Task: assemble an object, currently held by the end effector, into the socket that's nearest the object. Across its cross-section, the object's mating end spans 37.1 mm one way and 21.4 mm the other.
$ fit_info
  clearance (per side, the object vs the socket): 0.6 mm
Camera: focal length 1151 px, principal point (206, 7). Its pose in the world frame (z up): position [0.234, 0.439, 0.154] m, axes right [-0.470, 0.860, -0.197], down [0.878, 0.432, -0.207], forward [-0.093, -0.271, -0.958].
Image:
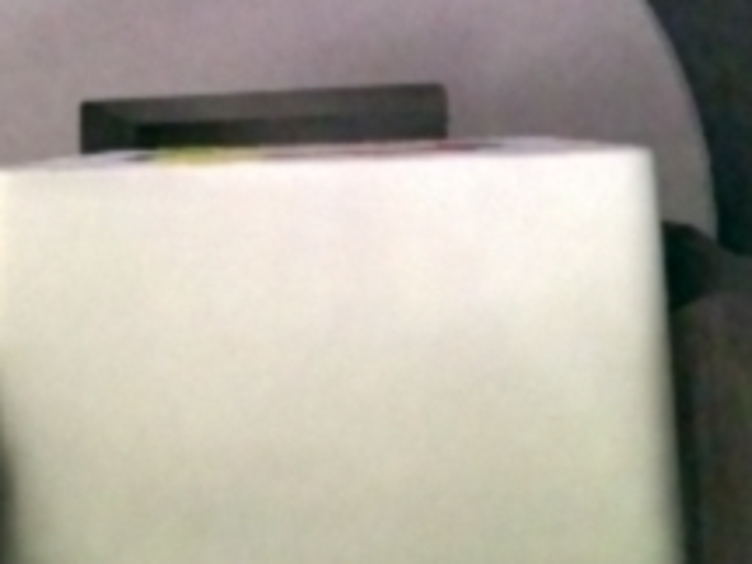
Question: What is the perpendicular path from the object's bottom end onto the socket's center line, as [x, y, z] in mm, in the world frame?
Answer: [-1.5, -10.4, 0.0]
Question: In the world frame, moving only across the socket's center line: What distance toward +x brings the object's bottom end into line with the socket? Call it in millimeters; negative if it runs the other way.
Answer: -2
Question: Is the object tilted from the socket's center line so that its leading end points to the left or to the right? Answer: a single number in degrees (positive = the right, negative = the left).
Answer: -5
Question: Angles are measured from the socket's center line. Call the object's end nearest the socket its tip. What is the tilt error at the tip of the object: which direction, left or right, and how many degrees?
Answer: Left, 5°
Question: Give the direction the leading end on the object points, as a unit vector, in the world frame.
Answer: [-0.07, -0.13, -0.99]
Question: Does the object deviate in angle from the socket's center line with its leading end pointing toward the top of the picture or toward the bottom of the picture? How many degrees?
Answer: 7° up
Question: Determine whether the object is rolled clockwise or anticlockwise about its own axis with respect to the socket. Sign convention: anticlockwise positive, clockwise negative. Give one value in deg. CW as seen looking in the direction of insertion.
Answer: 0
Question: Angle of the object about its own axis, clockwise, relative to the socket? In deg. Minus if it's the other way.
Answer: 0
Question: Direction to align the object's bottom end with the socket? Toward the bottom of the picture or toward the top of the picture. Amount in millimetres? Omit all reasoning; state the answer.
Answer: 6 mm up
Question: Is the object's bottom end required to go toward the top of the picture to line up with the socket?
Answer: Yes
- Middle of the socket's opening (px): (261, 202)
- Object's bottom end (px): (329, 268)
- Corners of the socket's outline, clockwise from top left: (79, 101), (446, 81), (462, 314), (80, 321)
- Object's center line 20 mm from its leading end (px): (326, 310)
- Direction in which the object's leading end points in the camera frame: [0.12, 0.09, 0.99]
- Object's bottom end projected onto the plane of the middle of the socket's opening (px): (346, 266)
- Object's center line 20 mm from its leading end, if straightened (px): (300, 271)
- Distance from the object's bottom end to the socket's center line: 11 mm
